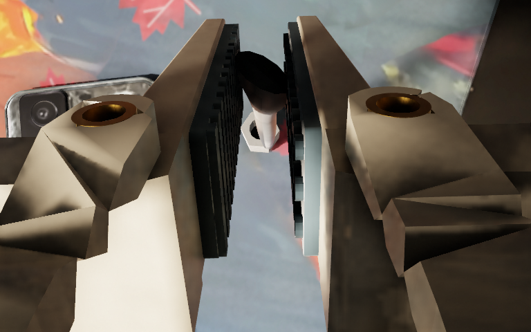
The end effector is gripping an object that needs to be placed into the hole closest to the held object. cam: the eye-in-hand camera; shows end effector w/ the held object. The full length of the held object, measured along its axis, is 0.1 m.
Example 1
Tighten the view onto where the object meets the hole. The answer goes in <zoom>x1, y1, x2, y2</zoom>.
<zoom>210, 90, 330, 210</zoom>
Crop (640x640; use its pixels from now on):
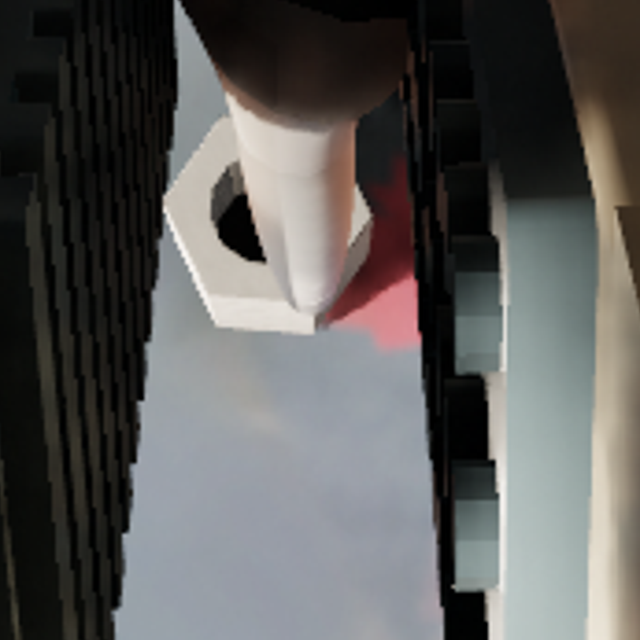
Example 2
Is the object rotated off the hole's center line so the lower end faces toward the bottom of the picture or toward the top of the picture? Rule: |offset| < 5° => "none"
none
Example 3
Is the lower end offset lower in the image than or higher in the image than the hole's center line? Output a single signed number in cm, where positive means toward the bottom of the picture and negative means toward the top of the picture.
0.93
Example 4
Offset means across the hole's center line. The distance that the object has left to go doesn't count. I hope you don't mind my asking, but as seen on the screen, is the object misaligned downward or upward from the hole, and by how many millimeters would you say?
Downward, 9.3 mm
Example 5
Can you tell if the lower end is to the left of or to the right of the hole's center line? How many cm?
Right, 0.34 cm
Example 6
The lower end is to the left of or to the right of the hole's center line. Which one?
Right
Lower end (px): (308, 290)
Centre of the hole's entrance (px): (267, 207)
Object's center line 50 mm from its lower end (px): (299, 169)
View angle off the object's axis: 8°
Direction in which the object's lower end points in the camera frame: [0.02, 0.09, 1.00]
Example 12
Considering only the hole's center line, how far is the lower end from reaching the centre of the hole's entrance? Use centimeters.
Can't tell exactly when looking along the axis: roughly 1.30 to 3.50 cm. A side view would help.
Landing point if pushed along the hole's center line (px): (309, 321)
